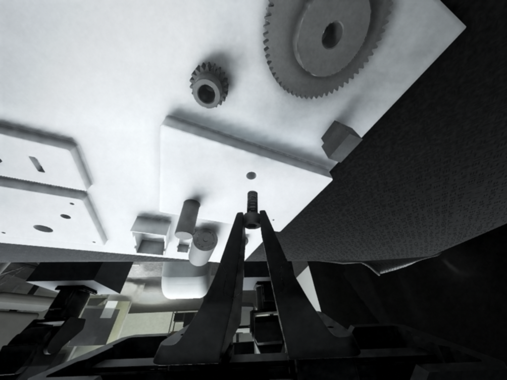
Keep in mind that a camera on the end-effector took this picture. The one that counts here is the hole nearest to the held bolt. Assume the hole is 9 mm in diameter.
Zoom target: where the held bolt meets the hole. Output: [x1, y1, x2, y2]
[190, 150, 290, 250]
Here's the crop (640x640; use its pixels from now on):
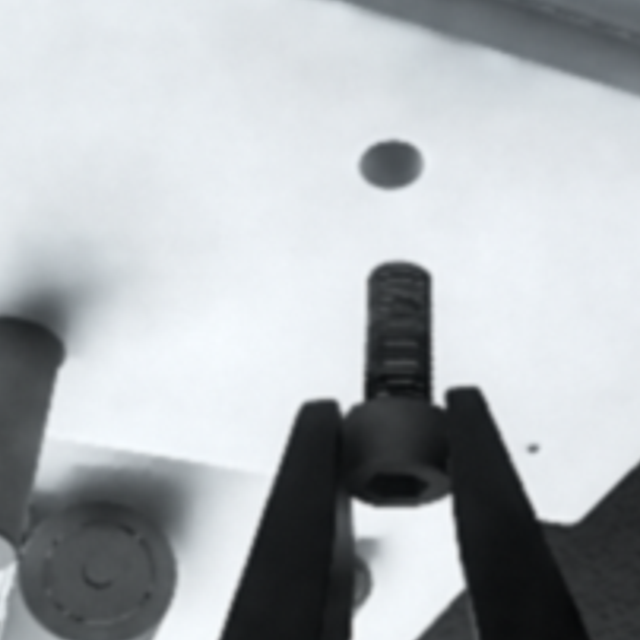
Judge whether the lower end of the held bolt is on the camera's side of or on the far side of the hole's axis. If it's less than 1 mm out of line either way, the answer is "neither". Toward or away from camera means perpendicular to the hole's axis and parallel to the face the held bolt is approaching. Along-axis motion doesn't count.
neither
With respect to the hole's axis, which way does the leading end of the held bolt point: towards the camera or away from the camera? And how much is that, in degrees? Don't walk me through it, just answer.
Towards, 6.8°
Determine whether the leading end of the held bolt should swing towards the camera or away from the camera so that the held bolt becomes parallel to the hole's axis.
Away
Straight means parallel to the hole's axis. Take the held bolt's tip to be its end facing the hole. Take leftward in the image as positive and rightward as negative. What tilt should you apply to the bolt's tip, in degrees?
3.6°
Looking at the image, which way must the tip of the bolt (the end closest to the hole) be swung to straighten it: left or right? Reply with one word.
left
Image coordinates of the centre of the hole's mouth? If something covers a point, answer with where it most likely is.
(392, 165)
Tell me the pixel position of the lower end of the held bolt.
(399, 277)
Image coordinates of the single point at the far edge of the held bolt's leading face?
(401, 295)
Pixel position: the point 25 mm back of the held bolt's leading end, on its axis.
(397, 459)
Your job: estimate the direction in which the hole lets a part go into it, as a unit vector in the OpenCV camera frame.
[-0.05, -0.73, 0.68]
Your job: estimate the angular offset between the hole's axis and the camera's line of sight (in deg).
42.2°
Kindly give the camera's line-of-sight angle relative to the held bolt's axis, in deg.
55.1°
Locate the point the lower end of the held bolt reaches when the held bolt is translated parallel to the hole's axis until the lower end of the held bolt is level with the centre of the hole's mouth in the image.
(392, 165)
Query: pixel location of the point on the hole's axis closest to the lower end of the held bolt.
(399, 277)
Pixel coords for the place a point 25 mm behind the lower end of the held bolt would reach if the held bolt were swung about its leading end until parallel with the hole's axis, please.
(410, 445)
